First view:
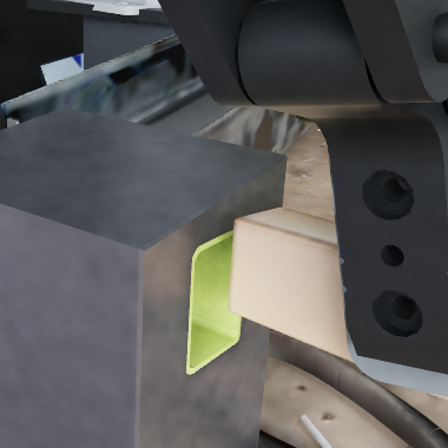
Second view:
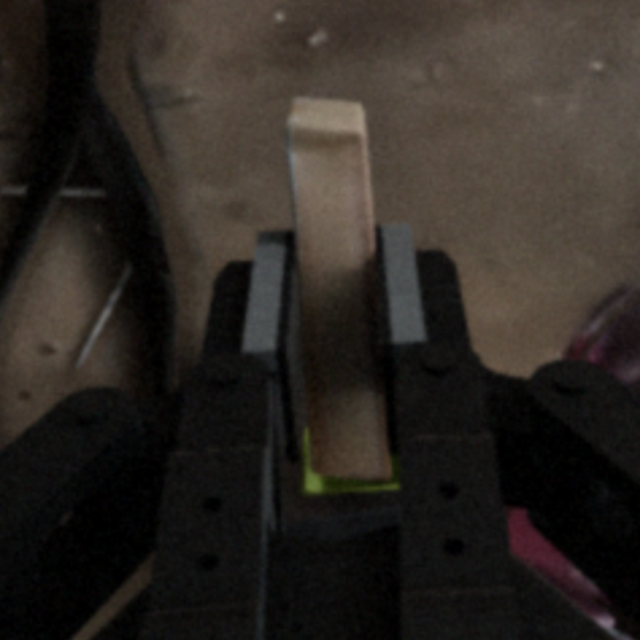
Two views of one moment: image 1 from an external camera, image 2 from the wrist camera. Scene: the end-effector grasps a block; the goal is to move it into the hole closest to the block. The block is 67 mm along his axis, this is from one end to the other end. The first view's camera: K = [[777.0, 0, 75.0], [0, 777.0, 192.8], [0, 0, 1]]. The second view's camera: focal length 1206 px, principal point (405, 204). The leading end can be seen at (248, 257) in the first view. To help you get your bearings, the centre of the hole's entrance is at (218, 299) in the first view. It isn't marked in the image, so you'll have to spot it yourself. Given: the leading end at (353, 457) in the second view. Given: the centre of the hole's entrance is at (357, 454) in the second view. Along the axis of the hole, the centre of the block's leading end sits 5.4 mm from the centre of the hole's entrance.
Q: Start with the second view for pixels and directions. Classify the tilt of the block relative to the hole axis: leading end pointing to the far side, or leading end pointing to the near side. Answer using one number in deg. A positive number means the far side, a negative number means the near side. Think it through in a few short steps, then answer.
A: If it were straight, the block would be seen about 60° from end-on
It's seen about 60° from end-on
Its rear end leans 60 - 60 = 0°
Answer: 0
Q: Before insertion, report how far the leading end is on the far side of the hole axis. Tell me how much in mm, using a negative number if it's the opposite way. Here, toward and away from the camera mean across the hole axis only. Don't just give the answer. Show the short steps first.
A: The second view: leading end at (353, 457), hole at (357, 454)
The first view: leading end at (248, 257), hole at (218, 299)
Let g be the gap along the axis, d the offset away from the second view's camera, and s the offset to the right in the second view
s ≈ -0.8 mm
In the second view it looks -0.5 mm out along the axis: 0.87 g + 0.49 d = -0.5
In the first view it looks -8.9 mm across the axis (down is positive): 0.79 d + 0.61 s = -8.9
Solving: g = 5.4 mm, d = -10.6 mm
Answer: -10.6
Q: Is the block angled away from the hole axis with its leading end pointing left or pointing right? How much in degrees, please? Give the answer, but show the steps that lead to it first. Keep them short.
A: Leading end at (353, 457)
50 mm back along its center line: (338, 203)
If it were straight, that would be at (309, 205)
The difference has a component of 29.2 px right
At about 5.81 px/mm, that's 29.2 / 5.81 = 5.0 mm
Its rear end leans asin(5.0 / 50) = 6° that way, so its leading end points left
Answer: Left, 6°
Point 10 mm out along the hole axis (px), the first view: (267, 316)
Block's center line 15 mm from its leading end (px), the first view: (327, 284)
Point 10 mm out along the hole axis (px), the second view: (349, 409)
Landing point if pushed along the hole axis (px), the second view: (357, 483)
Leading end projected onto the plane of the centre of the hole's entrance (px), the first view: (221, 248)
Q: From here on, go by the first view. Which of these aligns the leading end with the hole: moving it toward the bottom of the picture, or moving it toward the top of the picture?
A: Down
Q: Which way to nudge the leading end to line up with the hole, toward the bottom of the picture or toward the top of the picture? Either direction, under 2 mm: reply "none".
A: Down
